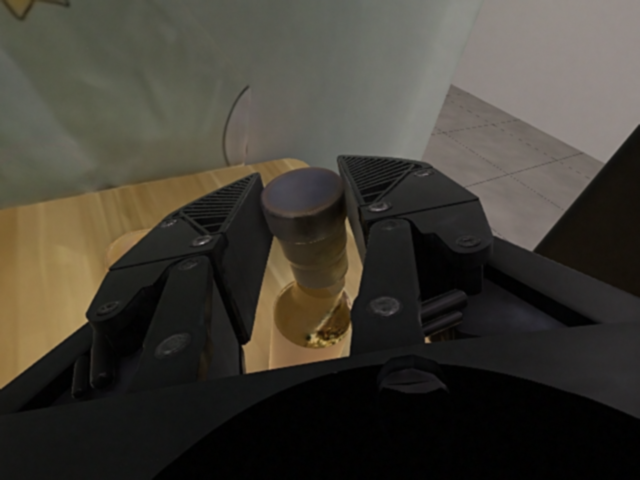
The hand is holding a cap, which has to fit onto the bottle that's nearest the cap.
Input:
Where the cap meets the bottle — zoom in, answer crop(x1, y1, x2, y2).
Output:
crop(250, 150, 420, 320)
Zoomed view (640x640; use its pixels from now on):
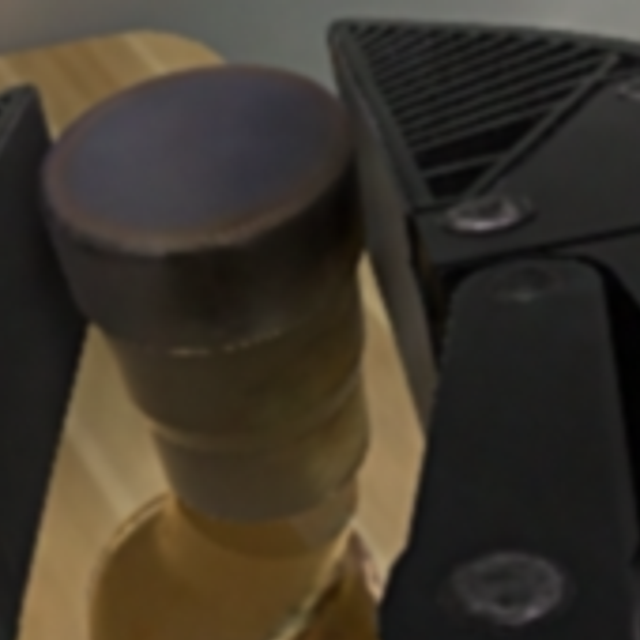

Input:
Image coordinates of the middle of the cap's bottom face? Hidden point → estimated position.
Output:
(265, 441)

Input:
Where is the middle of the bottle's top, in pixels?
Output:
(265, 481)

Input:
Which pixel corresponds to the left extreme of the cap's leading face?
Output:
(163, 440)

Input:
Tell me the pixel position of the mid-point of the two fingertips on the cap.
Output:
(205, 166)

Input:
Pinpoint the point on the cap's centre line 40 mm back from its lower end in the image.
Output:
(197, 184)

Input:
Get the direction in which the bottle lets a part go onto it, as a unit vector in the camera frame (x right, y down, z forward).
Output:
[-0.14, 0.71, 0.69]

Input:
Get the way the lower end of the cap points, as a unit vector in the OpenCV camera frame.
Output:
[0.18, 0.72, 0.67]

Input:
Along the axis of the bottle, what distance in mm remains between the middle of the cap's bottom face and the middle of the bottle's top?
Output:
10.3 mm

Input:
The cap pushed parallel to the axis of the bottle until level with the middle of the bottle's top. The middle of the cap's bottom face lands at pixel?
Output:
(254, 493)

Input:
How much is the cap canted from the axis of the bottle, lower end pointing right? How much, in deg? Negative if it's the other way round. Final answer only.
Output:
18

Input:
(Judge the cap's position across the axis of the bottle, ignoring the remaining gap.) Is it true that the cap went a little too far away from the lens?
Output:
No

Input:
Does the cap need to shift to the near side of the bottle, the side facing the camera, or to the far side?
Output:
far
